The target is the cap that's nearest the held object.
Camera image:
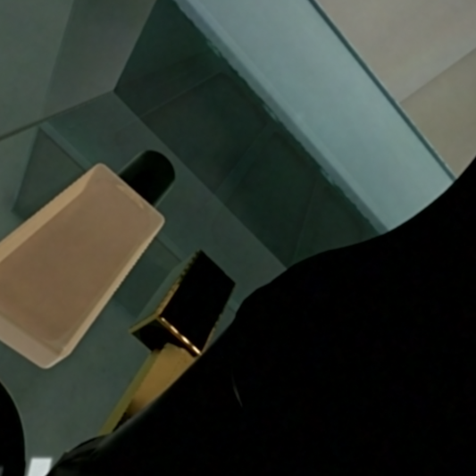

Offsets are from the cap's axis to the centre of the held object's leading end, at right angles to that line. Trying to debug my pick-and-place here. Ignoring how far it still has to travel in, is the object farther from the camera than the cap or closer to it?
Closer
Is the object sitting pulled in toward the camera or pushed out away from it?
Pulled in toward the camera, 3.5 mm.
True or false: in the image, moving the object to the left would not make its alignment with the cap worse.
True
